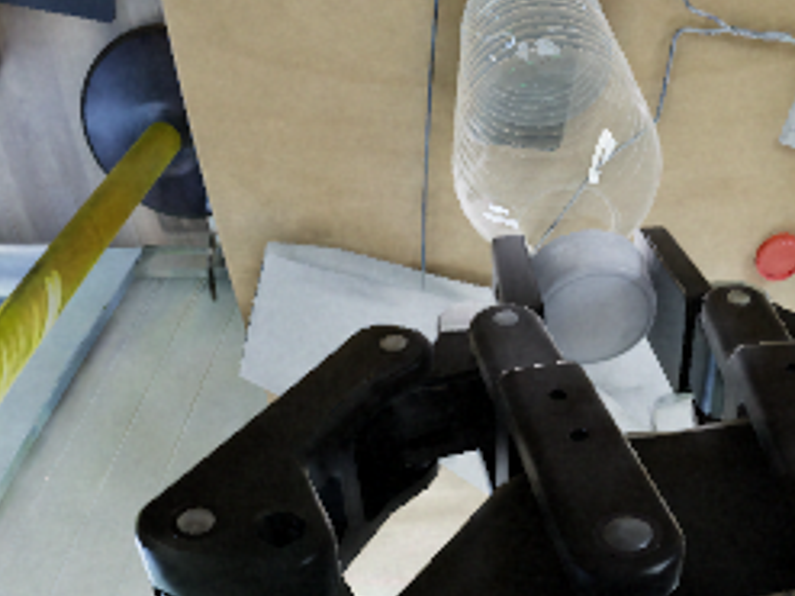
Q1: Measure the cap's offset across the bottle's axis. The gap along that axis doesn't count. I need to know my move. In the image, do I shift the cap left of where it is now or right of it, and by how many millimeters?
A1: Left of it, 1.7 mm
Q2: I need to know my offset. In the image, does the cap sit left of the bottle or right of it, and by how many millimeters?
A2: Right of it, 1.7 mm
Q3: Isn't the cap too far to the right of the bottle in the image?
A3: Yes
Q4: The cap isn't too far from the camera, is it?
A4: No, it isn't.
